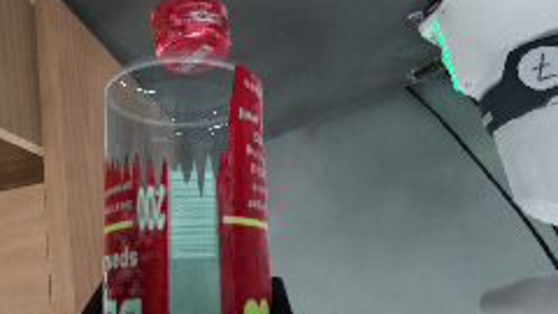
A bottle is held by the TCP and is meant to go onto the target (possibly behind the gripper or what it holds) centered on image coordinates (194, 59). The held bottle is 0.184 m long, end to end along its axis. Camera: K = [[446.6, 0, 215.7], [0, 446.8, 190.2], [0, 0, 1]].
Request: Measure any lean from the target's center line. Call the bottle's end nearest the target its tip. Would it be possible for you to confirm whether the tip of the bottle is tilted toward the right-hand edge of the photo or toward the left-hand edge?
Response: It is tilted toward the right-hand edge.
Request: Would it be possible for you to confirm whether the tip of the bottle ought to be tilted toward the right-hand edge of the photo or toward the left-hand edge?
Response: It ought to be tilted toward the left-hand edge.
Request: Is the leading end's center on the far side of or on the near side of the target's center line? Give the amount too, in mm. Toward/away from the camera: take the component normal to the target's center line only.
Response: Near side, 2.5 mm
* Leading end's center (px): (183, 85)
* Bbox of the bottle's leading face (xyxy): [110, 47, 254, 113]
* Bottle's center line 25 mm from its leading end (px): (185, 153)
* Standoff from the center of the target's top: 11.1 mm
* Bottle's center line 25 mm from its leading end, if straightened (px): (193, 153)
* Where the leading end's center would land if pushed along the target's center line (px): (179, 57)
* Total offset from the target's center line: 5.8 mm
